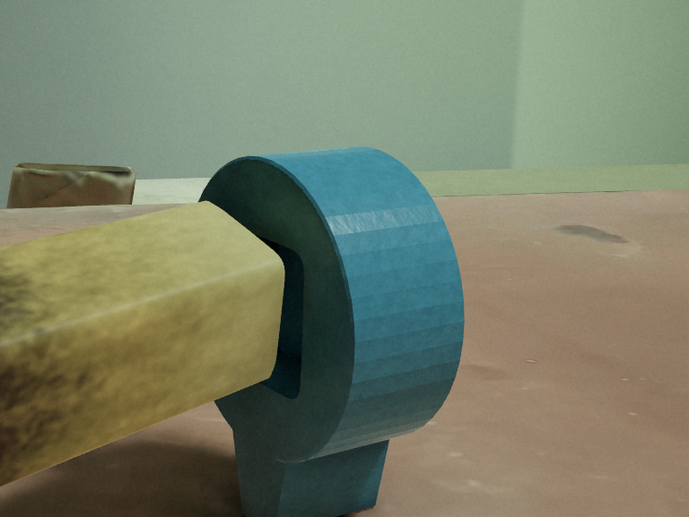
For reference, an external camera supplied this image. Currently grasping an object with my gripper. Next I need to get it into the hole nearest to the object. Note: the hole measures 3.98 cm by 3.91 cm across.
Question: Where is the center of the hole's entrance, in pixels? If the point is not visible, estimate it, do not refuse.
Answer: [260, 310]

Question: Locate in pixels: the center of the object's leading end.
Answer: [243, 286]

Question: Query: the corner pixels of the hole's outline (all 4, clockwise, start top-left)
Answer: [222, 221], [304, 253], [300, 405], [220, 361]

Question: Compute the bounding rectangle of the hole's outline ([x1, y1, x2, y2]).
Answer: [220, 221, 304, 405]

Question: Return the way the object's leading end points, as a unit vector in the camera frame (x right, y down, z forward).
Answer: [0.78, -0.24, 0.57]

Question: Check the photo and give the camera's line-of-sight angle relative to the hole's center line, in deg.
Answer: 58 degrees

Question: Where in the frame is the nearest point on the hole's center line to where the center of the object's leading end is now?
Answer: [244, 313]

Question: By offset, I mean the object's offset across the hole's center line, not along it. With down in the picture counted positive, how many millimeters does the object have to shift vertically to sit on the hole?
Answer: 6.8 mm

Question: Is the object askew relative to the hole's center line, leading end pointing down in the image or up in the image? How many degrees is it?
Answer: Up, 7 degrees

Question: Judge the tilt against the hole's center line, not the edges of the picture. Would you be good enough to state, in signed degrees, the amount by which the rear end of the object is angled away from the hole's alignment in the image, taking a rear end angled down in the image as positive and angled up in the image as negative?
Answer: +7°

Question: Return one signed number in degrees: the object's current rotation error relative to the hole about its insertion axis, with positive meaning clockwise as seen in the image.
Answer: 16

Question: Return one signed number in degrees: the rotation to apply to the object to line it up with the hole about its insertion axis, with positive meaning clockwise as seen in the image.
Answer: -16
